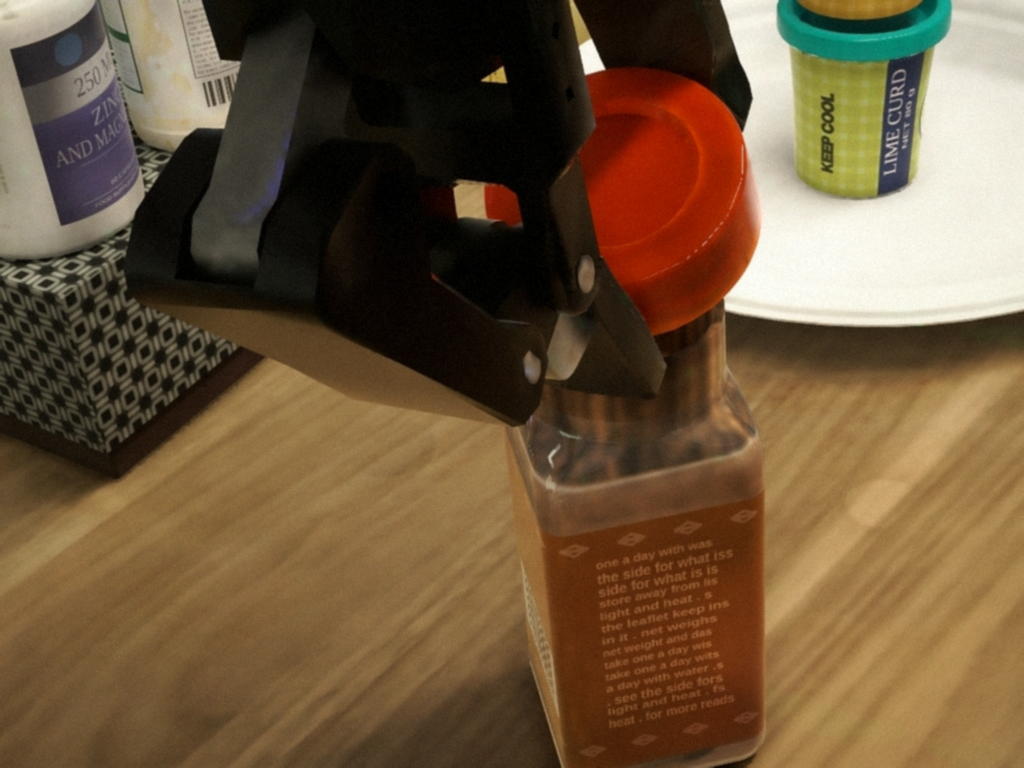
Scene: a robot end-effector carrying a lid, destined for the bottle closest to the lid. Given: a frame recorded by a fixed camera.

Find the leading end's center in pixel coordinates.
[630, 226]
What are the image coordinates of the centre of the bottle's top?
[619, 308]
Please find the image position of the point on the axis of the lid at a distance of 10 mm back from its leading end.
[619, 194]
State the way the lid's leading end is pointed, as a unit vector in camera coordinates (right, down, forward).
[0.25, 0.45, 0.86]
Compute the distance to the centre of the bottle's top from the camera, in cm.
29.6 cm
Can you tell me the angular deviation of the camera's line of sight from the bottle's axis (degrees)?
56
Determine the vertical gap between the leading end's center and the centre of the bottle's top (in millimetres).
18
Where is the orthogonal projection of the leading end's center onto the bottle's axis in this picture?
[614, 222]
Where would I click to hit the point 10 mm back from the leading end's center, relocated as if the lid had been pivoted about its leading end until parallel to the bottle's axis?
[628, 174]
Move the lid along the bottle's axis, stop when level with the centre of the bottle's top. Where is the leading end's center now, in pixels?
[635, 312]
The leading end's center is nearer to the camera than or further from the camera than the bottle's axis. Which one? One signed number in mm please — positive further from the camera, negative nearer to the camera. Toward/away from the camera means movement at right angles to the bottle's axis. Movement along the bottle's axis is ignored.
-2
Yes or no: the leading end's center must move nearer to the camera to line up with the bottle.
No
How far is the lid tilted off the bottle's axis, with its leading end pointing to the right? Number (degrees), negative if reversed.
9
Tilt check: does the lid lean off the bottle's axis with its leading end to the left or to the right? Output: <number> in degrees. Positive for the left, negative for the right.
-9
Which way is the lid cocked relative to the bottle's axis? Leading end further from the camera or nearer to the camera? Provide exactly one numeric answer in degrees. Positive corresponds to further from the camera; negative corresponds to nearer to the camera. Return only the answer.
25
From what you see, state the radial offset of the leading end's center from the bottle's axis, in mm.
3
